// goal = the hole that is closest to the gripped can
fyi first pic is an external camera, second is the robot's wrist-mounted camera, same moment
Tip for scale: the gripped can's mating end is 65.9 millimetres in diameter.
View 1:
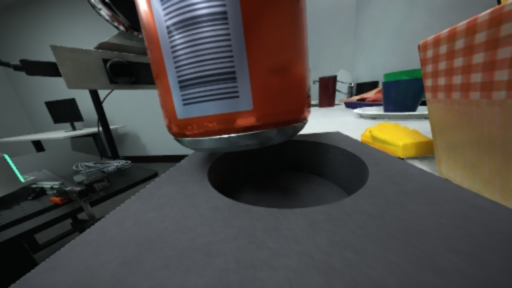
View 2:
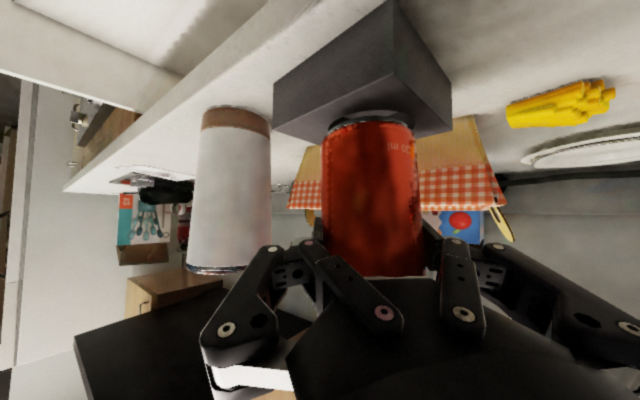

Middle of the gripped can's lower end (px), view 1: [244, 138]
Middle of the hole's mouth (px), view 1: [281, 158]
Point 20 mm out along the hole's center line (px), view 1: [278, 116]
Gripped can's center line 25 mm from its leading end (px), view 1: [237, 87]
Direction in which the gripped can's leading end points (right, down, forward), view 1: [0.12, 0.97, 0.21]
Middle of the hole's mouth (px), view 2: [370, 129]
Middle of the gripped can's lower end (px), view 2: [365, 133]
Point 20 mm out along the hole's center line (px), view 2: [370, 154]
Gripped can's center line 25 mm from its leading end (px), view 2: [366, 166]
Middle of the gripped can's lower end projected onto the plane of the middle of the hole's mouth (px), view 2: [365, 120]
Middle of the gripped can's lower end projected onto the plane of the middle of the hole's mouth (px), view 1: [246, 155]

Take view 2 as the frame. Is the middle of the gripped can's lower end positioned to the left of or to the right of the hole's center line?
Left

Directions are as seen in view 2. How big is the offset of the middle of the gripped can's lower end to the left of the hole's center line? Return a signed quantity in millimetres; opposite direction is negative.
3.6

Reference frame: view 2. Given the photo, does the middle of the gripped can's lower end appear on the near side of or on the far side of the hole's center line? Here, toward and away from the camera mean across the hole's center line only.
Near side

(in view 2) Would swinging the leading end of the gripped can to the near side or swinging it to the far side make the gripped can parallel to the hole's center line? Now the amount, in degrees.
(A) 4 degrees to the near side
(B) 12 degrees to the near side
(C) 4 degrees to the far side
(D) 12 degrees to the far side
A

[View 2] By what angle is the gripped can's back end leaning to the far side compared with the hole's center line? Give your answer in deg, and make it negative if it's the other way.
-4

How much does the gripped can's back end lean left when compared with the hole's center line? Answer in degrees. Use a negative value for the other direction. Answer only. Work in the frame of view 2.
-3

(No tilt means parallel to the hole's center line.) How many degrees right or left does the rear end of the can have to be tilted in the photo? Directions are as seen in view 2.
3° left.
